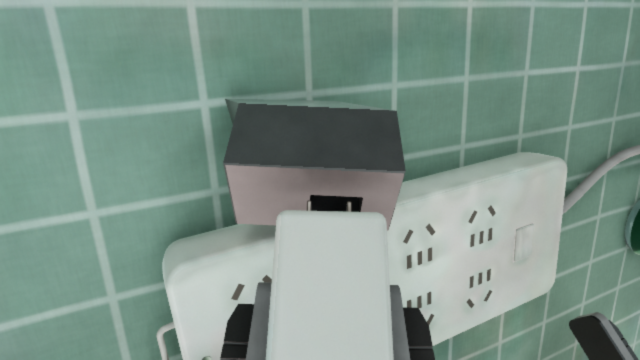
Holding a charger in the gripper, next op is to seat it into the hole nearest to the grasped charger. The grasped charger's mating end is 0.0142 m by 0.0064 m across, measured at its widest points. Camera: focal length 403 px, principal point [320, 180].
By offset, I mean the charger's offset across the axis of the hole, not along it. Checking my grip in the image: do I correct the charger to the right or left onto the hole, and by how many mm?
Right, 2.2 mm
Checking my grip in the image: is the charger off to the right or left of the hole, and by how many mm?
Left, 2.2 mm
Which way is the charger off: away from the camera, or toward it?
toward
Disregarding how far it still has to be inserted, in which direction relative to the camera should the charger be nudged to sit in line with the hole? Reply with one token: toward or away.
away
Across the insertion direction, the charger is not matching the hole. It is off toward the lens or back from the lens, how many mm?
Toward the lens, 10.3 mm.
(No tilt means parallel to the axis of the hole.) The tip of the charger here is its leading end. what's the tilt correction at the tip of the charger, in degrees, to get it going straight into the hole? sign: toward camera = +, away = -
-15°
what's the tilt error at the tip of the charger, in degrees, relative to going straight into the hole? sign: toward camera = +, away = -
+15°
